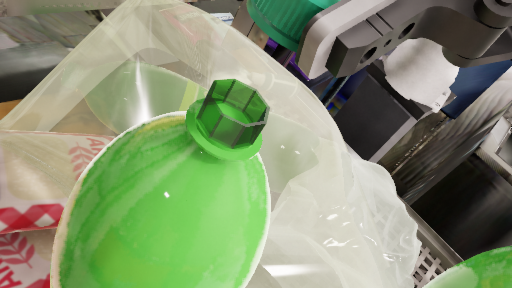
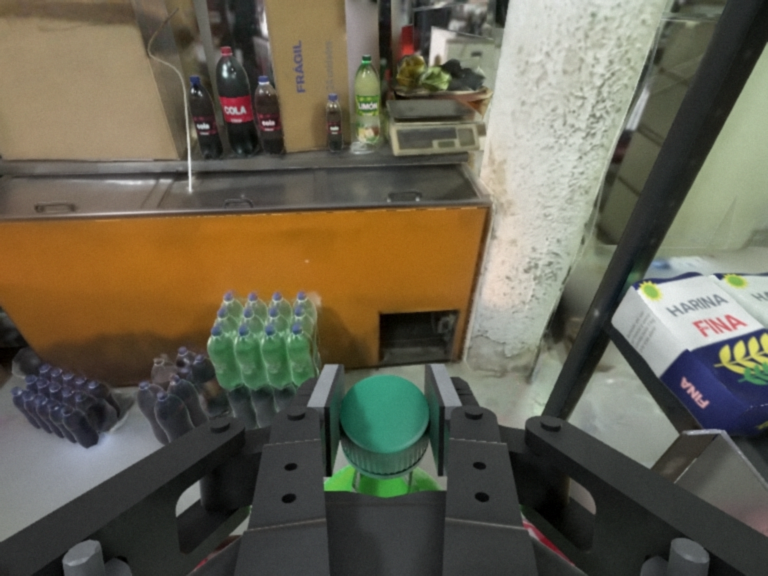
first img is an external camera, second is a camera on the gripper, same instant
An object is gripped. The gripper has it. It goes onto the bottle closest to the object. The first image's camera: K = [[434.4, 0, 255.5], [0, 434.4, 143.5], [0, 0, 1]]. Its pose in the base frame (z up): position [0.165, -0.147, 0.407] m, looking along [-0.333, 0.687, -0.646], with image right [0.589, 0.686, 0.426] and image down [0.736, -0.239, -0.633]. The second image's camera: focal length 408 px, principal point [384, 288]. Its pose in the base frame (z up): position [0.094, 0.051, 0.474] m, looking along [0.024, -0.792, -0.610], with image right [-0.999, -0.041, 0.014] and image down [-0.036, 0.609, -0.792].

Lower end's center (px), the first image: [288, 24]
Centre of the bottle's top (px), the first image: [240, 101]
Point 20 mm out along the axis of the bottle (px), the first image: [263, 61]
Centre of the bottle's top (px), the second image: [382, 477]
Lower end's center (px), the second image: [384, 435]
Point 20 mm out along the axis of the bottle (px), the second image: [383, 451]
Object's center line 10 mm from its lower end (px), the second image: [384, 420]
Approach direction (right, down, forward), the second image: [-0.01, 0.79, 0.61]
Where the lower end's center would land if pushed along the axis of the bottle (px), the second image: [383, 484]
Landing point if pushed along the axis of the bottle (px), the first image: [244, 99]
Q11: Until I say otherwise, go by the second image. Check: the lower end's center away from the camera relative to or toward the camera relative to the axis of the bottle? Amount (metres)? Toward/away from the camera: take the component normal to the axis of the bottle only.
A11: Toward, 0.003 m
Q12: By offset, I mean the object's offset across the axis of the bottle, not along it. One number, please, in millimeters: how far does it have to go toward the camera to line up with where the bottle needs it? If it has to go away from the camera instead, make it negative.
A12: -3 mm
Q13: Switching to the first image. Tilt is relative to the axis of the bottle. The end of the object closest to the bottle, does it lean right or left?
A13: It leans left.
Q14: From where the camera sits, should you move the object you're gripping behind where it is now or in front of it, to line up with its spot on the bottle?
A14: In front
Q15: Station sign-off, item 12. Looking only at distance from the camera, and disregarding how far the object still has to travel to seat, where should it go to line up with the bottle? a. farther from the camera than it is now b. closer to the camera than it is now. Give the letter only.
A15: b
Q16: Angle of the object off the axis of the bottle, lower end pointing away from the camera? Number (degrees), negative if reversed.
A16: -2
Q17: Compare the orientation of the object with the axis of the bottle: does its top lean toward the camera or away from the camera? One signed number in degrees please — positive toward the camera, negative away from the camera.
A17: -2
